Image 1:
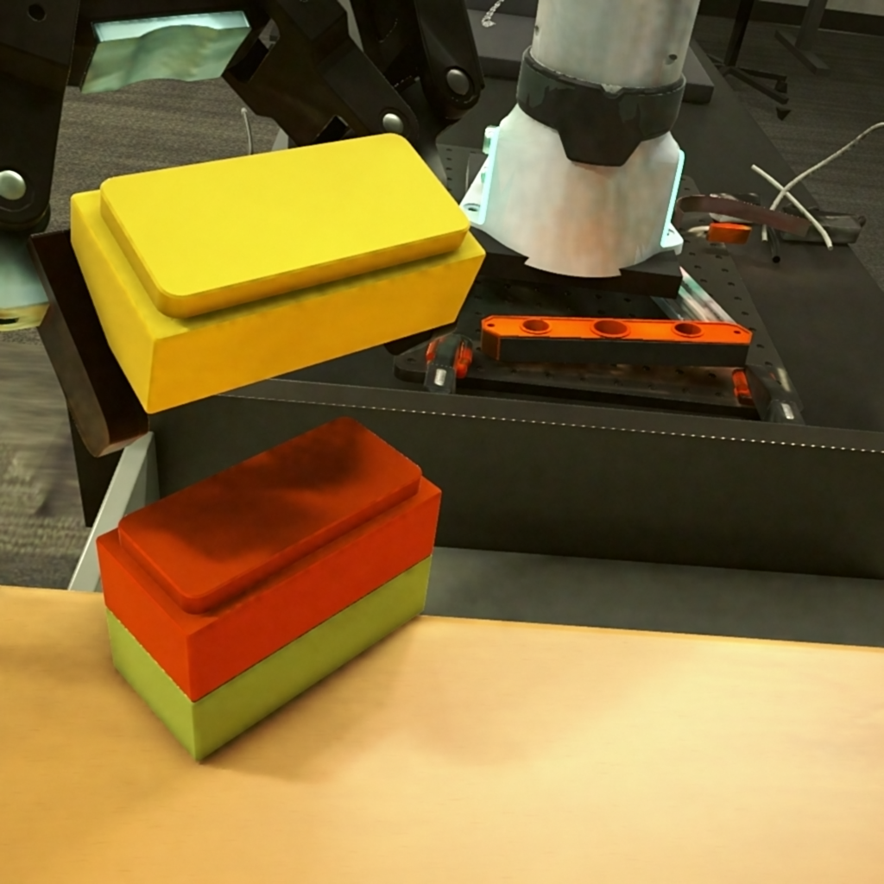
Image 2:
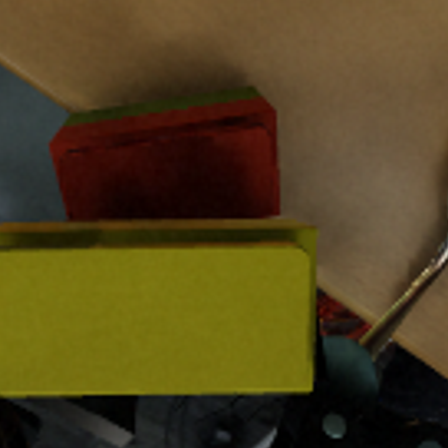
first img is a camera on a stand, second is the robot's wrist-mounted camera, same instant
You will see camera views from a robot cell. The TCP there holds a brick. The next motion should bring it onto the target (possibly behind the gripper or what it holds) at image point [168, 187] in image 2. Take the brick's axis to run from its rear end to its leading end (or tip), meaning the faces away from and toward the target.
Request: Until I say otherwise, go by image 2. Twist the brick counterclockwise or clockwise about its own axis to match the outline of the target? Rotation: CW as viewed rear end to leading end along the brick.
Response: Counterclockwise

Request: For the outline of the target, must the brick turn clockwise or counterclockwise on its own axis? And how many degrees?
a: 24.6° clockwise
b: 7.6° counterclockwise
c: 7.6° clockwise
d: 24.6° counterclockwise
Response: b

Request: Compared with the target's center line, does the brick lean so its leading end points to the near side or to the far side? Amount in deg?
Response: 19.3° to the far side

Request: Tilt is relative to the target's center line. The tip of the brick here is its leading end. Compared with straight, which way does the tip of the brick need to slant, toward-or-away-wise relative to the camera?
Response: Toward the camera

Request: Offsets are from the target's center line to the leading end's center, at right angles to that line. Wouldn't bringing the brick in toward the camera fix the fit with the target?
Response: Yes

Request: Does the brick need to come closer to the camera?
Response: Yes.
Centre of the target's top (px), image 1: [279, 494]
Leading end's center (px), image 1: [275, 301]
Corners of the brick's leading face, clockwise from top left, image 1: [69, 277], [373, 212], [455, 322], [147, 416]
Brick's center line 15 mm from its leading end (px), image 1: [289, 243]
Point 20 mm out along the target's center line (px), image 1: [280, 415]
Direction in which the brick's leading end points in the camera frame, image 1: [-0.30, 0.56, 0.77]
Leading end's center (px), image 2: [148, 291]
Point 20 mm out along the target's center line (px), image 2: [169, 215]
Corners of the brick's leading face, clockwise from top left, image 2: [2, 222], [292, 218], [289, 357], [10, 361]
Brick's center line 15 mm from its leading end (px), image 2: [146, 308]
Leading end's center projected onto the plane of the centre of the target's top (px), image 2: [152, 222]
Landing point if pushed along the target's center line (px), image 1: [273, 458]
